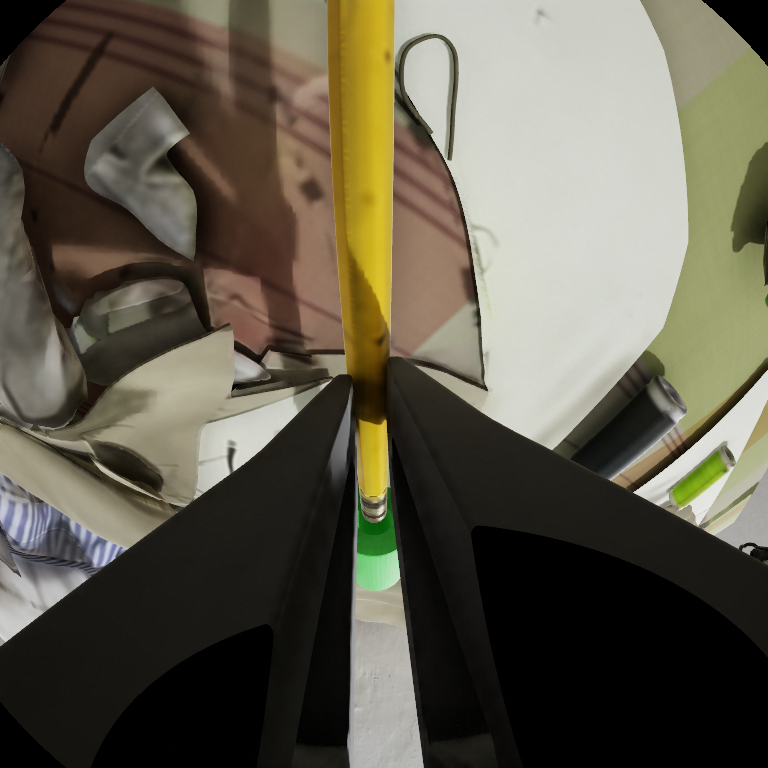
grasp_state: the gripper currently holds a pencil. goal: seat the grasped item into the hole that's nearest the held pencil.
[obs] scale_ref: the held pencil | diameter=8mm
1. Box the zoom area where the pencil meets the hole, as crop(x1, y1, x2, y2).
crop(320, 440, 430, 550)
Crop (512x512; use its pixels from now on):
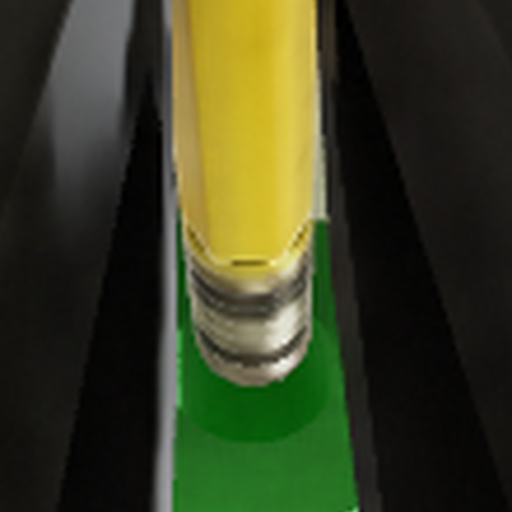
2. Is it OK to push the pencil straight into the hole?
Yes. It's lined up and straight, so guide it straight in.
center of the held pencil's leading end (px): (253, 338)
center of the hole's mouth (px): (252, 366)
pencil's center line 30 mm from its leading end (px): (241, 113)
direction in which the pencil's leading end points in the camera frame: [0.00, 0.71, 0.70]
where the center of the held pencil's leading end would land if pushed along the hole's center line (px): (254, 384)
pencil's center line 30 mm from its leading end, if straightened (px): (246, 115)
